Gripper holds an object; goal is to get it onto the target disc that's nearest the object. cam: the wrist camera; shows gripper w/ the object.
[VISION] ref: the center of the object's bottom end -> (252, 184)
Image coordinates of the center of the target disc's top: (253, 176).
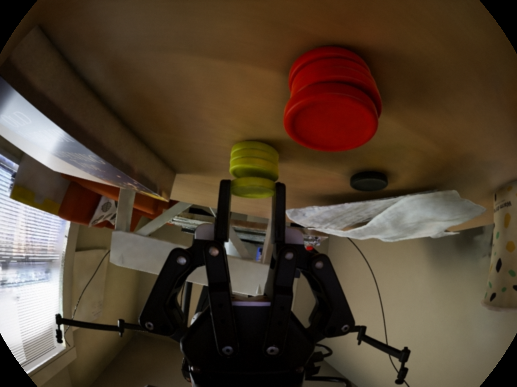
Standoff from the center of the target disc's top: 3.9 mm
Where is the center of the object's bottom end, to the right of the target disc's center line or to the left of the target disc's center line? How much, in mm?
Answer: Right, 0.4 mm
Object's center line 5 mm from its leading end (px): (252, 192)
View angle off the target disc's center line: 69°
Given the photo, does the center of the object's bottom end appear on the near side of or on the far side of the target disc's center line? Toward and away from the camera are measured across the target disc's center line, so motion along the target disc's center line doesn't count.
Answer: Far side
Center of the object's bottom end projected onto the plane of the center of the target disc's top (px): (253, 179)
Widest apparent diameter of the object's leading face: 48 px
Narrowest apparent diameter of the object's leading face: 15 px
